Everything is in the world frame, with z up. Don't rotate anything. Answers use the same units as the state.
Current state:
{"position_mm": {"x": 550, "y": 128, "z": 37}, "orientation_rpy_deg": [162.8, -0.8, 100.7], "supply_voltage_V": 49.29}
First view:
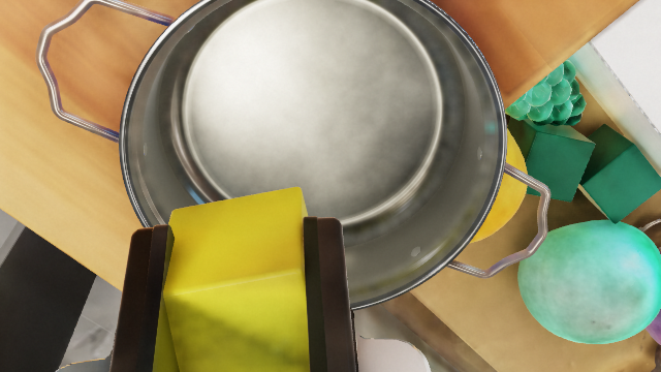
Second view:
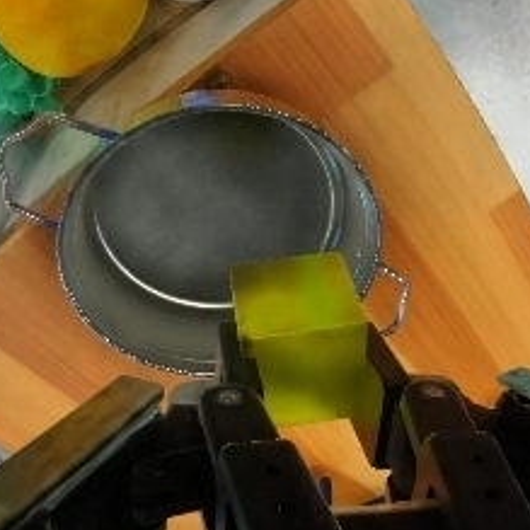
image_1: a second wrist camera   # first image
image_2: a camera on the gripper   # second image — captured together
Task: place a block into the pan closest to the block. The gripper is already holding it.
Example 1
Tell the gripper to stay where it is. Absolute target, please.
{"x": 550, "y": 128, "z": 37}

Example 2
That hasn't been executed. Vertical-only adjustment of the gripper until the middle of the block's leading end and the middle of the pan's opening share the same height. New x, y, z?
{"x": 550, "y": 128, "z": 8}
